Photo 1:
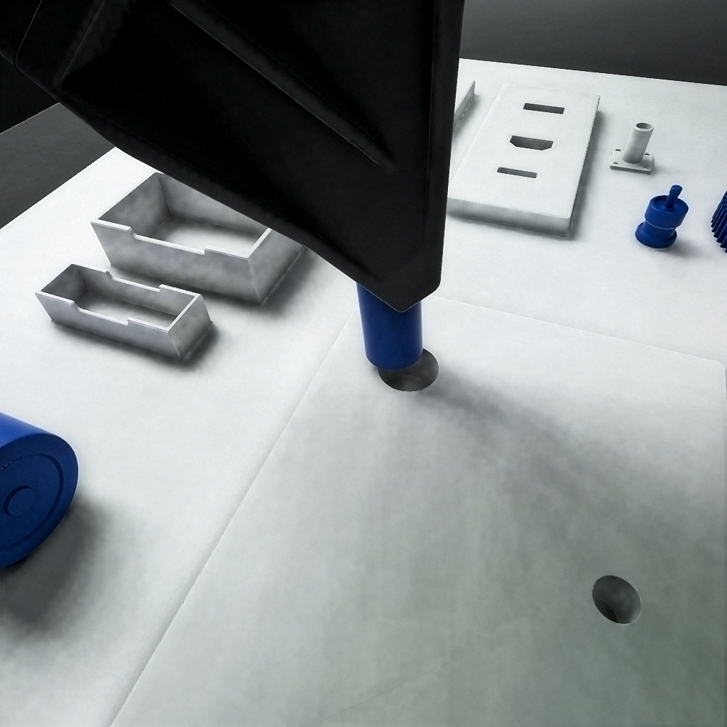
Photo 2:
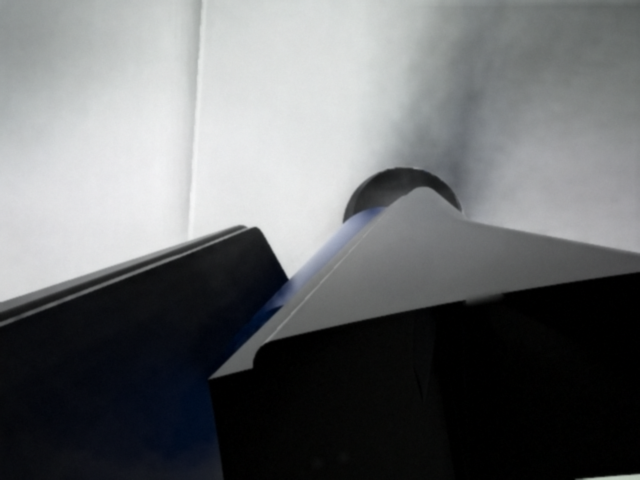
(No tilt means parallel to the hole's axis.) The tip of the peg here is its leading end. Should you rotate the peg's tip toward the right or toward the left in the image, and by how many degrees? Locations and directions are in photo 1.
Toward the left, 4°

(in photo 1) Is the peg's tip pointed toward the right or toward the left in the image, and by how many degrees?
Toward the right, 4°

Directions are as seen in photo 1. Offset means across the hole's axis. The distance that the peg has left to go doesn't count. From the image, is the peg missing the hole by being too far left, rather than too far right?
Yes

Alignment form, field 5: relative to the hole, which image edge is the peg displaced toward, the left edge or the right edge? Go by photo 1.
Left edge

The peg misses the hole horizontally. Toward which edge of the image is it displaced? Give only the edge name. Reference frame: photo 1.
left

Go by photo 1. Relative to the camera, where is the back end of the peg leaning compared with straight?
Away from the camera

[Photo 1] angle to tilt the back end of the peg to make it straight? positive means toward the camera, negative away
+4°

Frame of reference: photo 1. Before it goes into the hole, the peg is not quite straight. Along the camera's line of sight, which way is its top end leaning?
Away from the camera

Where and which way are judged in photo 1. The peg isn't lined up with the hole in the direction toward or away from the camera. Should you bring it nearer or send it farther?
Nearer

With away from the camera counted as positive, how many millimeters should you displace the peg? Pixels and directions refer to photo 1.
-3.3 mm
